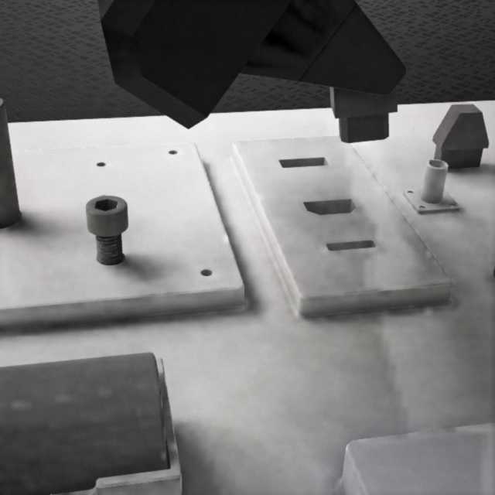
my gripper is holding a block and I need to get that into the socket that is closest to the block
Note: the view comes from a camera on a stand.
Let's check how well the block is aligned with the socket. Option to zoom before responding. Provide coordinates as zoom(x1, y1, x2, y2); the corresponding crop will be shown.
zoom(210, 60, 420, 270)
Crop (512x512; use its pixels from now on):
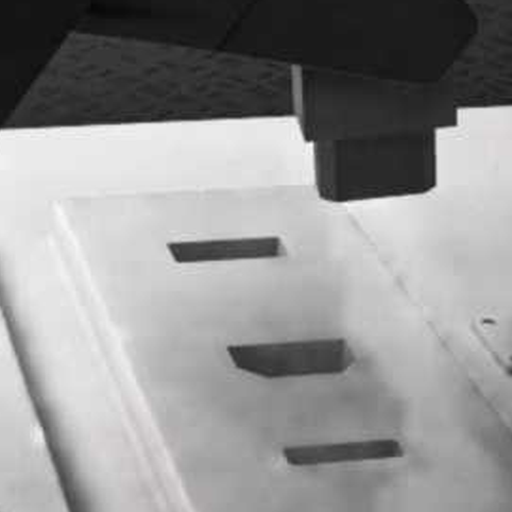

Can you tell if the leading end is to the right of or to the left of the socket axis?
right

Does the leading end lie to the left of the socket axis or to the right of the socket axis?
right

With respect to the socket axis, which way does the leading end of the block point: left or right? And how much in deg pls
right, 8°

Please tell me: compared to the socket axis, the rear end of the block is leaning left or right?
left

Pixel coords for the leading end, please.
[376, 187]

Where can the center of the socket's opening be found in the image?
[294, 357]

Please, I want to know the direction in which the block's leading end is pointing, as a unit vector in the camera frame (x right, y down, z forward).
[0.10, 0.85, 0.51]

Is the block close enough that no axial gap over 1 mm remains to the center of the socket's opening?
no

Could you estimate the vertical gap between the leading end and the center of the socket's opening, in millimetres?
27.9 mm

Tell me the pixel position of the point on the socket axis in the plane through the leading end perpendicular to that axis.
[311, 184]

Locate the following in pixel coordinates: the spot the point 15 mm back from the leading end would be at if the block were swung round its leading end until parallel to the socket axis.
[387, 86]

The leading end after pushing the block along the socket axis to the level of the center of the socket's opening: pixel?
[356, 359]

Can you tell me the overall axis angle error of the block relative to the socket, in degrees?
8°
